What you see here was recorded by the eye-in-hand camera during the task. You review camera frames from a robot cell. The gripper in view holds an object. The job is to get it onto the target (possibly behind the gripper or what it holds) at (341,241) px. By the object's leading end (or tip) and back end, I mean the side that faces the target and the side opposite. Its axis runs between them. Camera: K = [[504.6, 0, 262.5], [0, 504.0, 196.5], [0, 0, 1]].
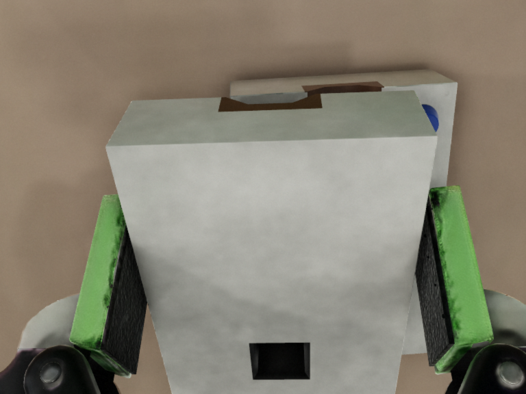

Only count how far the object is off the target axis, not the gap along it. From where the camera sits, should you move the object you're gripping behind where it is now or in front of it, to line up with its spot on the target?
Behind
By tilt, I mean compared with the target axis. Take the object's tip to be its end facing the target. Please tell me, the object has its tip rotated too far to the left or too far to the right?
Too far to the right.
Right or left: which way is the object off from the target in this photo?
It's off to the left.
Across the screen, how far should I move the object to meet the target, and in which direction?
20 mm to the right
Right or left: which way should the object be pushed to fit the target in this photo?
It should be pushed to the right.
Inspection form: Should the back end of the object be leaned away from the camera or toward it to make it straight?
The back end should be leaned 10° toward the camera.
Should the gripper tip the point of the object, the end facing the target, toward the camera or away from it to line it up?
Away from it
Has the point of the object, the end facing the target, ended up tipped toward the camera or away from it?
Toward the camera
